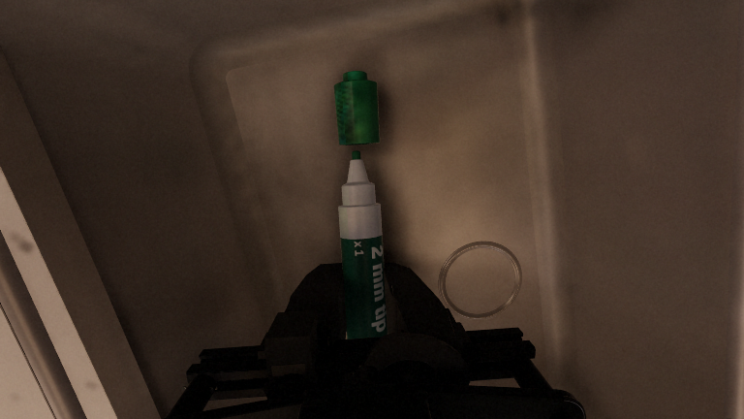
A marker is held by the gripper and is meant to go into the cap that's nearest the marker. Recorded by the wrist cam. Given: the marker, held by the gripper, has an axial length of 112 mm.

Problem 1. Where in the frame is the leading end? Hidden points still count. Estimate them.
(355, 151)
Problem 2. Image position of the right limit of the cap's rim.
(376, 143)
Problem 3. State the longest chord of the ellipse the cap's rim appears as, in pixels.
34 px
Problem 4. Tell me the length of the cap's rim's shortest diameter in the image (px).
1 px
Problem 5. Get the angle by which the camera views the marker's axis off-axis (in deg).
83 degrees
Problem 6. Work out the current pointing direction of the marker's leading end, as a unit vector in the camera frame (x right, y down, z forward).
[-0.06, -1.00, -0.08]
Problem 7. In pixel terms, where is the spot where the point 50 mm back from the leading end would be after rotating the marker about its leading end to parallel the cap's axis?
(364, 267)
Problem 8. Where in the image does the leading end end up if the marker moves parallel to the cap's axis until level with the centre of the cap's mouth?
(355, 144)
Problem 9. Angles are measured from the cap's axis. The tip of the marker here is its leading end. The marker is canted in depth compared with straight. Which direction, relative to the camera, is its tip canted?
Away from the camera
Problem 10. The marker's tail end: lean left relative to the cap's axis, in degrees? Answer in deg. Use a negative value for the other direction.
+1
